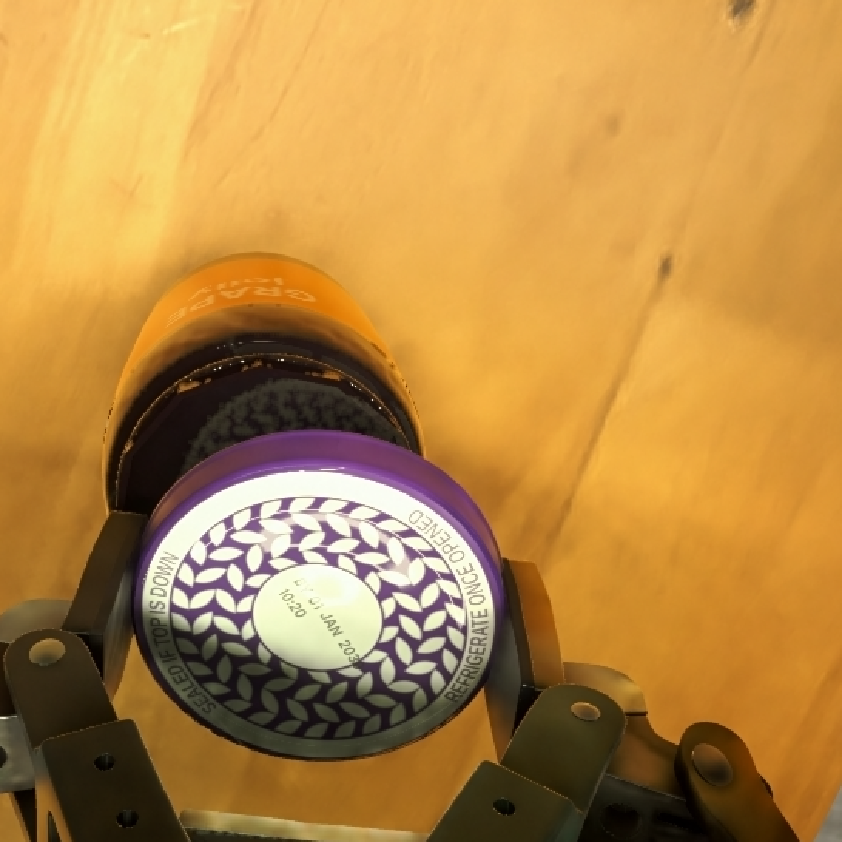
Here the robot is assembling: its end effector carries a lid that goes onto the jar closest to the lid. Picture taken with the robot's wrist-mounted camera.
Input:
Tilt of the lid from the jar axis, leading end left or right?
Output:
right
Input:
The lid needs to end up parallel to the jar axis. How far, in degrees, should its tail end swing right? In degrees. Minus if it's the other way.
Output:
8
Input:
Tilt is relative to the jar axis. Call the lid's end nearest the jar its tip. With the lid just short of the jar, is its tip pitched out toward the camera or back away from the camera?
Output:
Out toward the camera
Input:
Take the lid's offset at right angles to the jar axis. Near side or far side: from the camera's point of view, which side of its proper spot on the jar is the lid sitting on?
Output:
Far side
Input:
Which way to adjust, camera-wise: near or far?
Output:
Near.
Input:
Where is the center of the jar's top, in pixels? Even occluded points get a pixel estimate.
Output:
x=269, y=517
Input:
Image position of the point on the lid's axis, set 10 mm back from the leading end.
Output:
x=316, y=624
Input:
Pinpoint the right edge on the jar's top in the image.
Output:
x=422, y=495
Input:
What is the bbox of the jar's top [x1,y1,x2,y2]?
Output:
[114, 368, 421, 654]
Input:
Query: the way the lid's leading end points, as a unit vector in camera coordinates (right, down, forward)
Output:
[0.04, -0.46, 0.89]
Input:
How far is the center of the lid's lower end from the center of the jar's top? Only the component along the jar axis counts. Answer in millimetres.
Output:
15.9 mm
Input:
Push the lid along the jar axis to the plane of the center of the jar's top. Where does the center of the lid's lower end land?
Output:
x=313, y=555
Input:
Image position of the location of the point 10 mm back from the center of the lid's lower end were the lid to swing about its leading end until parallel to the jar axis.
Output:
x=324, y=615
